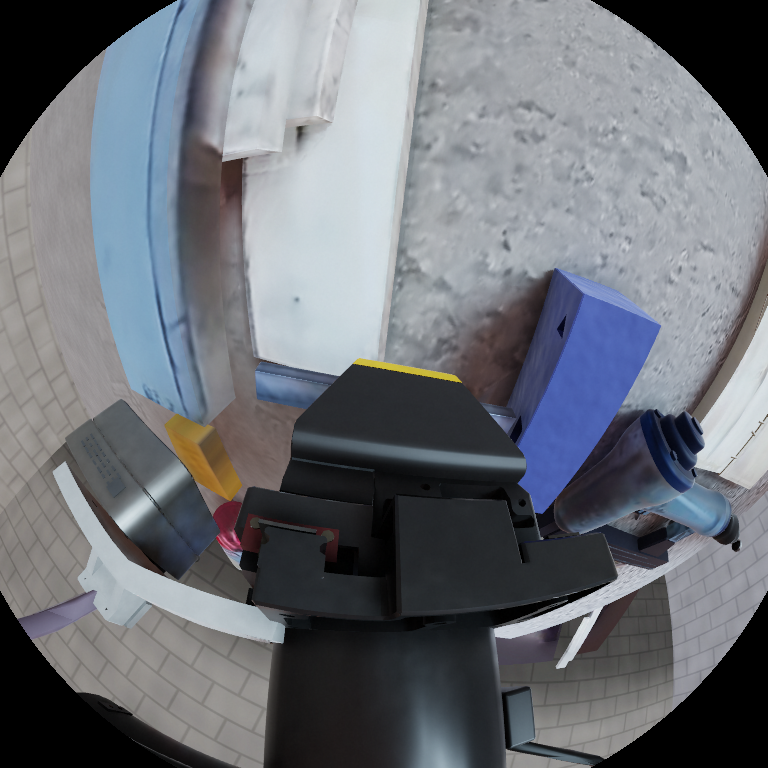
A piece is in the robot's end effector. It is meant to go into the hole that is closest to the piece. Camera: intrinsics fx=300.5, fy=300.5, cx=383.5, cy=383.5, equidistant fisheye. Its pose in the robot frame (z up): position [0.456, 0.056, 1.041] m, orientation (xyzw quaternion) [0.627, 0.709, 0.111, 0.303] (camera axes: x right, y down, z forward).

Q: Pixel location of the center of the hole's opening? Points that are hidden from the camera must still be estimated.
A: (513, 437)
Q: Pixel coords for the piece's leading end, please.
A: (507, 425)
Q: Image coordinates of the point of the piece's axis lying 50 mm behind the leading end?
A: (413, 409)
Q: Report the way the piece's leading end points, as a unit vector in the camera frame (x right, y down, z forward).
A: [0.98, 0.18, 0.11]
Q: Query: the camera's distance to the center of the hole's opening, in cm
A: 15.3 cm
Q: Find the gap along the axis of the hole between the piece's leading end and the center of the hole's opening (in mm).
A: 3.8 mm
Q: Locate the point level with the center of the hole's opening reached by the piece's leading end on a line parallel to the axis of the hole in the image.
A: (514, 426)
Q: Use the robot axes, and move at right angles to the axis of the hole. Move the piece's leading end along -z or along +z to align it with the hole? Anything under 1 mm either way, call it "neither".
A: +z
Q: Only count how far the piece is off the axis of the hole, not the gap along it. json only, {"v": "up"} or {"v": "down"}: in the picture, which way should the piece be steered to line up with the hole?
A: {"v": "down"}
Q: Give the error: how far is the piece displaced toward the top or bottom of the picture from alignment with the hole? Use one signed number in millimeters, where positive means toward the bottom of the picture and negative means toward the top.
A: -5.2 mm
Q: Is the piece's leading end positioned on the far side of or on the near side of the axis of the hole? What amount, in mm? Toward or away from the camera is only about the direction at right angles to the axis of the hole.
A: Far side, 3.9 mm
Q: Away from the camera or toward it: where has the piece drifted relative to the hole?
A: Away from it
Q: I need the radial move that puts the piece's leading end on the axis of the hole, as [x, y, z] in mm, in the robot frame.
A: [1.5, -0.1, 6.3]
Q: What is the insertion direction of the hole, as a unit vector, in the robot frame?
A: [0.07, 1.00, 0.00]
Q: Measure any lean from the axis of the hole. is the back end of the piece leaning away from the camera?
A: no
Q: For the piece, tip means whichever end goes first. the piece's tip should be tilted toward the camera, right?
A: yes
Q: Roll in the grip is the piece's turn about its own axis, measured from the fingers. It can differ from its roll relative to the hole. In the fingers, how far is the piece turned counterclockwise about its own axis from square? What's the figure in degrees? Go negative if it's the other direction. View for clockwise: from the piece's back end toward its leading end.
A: 0
